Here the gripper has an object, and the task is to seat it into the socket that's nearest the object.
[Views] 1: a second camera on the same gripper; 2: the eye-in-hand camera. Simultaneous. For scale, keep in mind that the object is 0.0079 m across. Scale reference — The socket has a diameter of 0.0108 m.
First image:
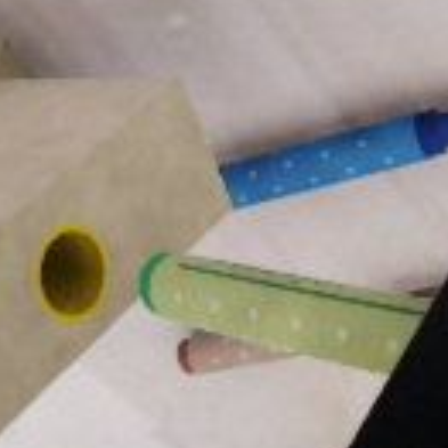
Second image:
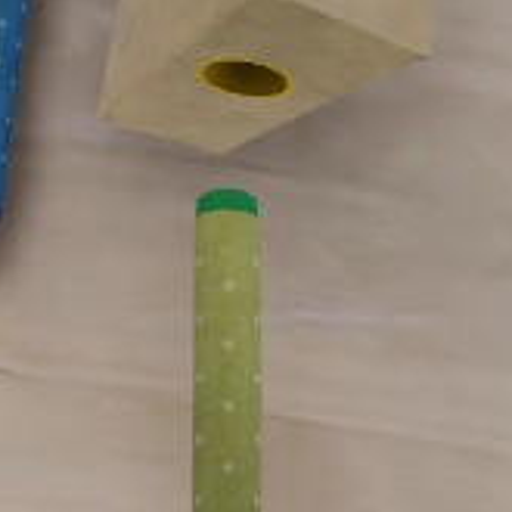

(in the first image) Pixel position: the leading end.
(164, 283)

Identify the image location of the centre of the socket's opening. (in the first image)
(73, 273)

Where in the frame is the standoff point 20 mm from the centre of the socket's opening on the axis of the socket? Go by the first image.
(185, 287)

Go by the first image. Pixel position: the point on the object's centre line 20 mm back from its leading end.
(266, 307)

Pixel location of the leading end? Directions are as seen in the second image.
(226, 200)

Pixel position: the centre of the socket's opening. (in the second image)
(245, 79)

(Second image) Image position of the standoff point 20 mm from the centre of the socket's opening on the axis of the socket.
(222, 226)

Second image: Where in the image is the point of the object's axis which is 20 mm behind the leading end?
(227, 357)

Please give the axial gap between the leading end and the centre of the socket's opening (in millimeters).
16.5

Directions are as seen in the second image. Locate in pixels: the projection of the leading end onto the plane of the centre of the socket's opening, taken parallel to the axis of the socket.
(245, 79)

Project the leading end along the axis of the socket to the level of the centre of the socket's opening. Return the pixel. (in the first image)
(73, 272)

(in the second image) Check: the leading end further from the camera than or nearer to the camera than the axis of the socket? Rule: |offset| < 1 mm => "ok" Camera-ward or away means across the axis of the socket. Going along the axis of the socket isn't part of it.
ok

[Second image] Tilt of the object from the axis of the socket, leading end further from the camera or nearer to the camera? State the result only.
further

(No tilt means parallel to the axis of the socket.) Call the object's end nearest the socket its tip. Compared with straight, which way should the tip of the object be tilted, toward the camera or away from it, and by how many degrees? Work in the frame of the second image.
Toward the camera, 8°

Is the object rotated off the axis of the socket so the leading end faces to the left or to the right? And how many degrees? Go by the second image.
8° left
